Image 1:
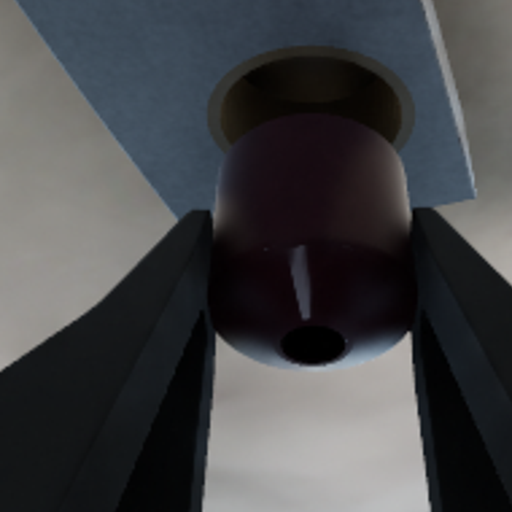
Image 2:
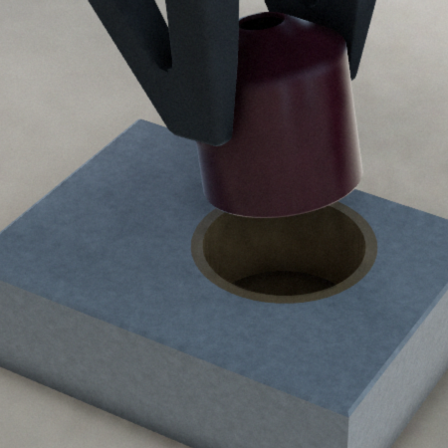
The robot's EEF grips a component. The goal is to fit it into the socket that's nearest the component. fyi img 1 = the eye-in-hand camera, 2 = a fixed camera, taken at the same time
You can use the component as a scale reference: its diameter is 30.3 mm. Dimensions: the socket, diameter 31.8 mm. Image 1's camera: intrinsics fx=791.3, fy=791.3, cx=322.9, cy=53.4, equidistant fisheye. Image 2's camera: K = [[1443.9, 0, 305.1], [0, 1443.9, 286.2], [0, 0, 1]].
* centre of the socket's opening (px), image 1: (311, 121)
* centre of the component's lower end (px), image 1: (311, 187)
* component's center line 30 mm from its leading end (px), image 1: (313, 334)
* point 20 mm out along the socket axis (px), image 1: (311, 216)
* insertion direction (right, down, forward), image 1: [-0.01, -0.69, 0.72]
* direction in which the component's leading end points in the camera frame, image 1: [-0.02, -0.53, 0.85]
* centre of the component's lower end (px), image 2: (283, 181)
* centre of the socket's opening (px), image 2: (284, 244)
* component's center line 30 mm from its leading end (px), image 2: (262, 30)
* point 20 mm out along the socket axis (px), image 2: (285, 158)
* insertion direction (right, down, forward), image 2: [-0.02, 0.78, 0.63]
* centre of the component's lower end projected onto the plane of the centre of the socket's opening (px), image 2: (282, 242)
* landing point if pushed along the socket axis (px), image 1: (311, 119)
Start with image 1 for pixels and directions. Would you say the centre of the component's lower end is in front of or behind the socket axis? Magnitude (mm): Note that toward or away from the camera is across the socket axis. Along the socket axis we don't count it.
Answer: in front, 0.6 mm
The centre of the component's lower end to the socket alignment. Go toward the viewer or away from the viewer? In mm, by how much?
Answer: away, 0.6 mm
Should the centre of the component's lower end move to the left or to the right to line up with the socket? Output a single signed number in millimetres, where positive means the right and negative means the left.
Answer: -0.1
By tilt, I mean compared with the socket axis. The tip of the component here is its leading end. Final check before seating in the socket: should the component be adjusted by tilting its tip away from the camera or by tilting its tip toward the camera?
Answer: It should be adjusted by tilting its tip 11.6° toward the camera.
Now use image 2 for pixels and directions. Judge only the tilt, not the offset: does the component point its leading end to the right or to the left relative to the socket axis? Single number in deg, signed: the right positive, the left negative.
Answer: 7.7
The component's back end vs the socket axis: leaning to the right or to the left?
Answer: left
